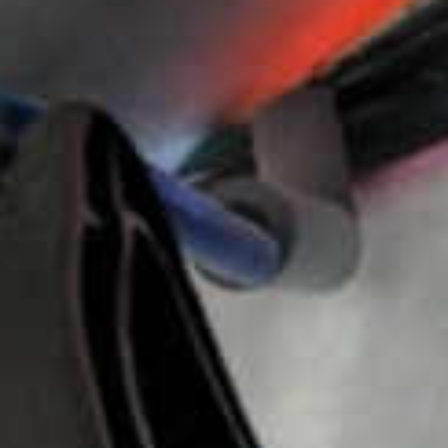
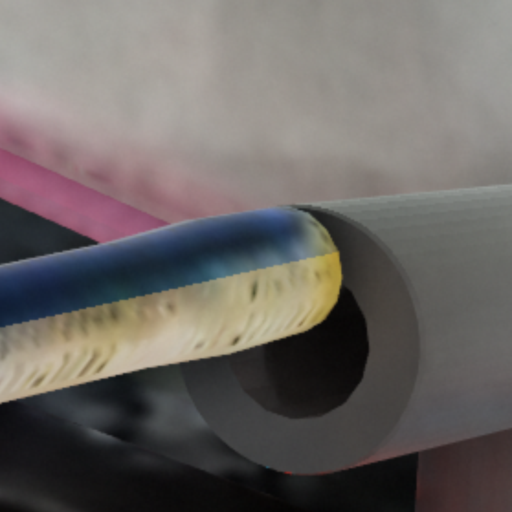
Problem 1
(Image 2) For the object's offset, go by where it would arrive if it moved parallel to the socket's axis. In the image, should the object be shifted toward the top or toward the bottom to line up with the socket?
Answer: Toward the bottom

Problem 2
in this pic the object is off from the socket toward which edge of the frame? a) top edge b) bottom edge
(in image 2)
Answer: a

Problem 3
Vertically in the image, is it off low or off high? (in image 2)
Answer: High

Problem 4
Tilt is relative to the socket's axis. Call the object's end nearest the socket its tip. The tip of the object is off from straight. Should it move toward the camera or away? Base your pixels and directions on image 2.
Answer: away

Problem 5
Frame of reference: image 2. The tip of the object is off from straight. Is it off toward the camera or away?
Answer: toward

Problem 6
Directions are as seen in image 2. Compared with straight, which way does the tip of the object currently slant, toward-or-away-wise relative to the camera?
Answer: Toward the camera

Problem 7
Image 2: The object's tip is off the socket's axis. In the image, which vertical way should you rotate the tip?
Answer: Down

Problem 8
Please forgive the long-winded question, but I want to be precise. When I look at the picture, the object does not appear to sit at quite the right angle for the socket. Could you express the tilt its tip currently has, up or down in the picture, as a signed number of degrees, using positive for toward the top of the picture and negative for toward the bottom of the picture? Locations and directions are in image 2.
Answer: +2.7°

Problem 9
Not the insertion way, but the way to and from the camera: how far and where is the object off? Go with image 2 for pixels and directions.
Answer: 1 mm too close to the camera
